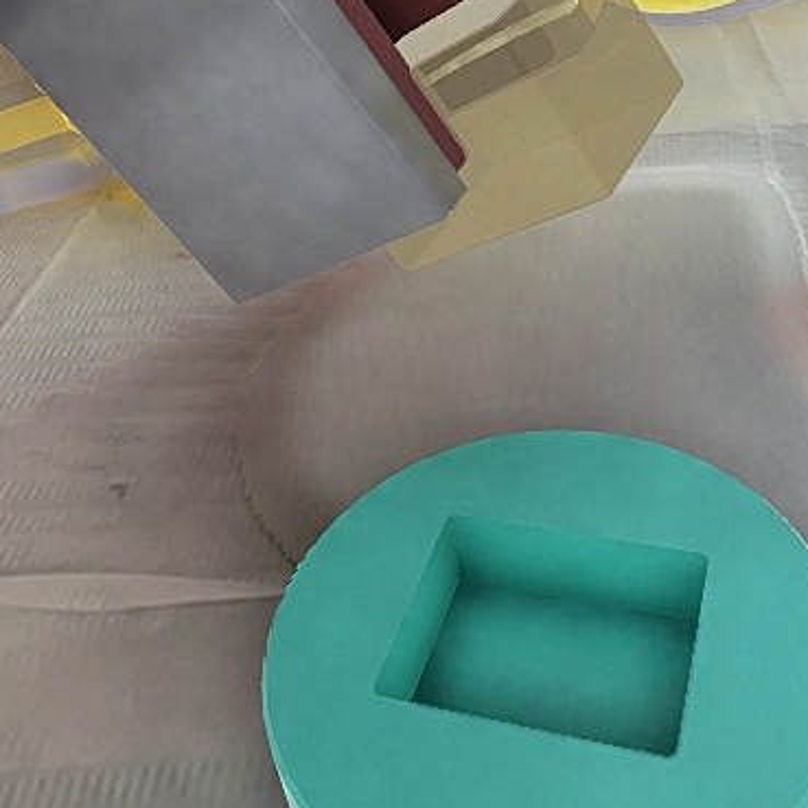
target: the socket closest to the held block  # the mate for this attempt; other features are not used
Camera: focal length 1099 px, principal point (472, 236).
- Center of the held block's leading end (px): (545, 180)
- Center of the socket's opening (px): (547, 621)
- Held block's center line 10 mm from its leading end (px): (472, 74)
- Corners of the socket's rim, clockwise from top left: (448, 514), (709, 554), (675, 759), (370, 693)
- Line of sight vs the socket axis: 39 deg
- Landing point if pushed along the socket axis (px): (570, 473)

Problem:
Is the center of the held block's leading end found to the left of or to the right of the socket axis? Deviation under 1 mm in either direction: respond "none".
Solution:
Right

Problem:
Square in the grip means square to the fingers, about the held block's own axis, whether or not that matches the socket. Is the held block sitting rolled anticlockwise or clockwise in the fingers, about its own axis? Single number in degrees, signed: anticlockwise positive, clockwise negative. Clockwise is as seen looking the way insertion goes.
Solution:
-1

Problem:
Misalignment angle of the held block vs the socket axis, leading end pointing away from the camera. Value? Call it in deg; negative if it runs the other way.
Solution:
-11

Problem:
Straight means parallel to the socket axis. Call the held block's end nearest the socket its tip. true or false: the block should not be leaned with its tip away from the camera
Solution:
false

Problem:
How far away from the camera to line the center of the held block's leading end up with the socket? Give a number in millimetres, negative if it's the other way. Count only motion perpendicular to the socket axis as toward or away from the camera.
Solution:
-16.2

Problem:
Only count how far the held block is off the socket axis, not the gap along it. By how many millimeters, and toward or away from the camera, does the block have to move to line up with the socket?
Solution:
16.2 mm toward the camera.

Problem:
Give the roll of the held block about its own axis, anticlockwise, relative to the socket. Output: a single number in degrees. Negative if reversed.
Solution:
-11

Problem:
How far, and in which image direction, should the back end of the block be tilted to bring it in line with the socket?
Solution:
28° to the right

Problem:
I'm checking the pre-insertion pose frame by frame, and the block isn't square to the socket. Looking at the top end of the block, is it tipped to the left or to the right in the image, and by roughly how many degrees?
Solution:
To the left, about 28°
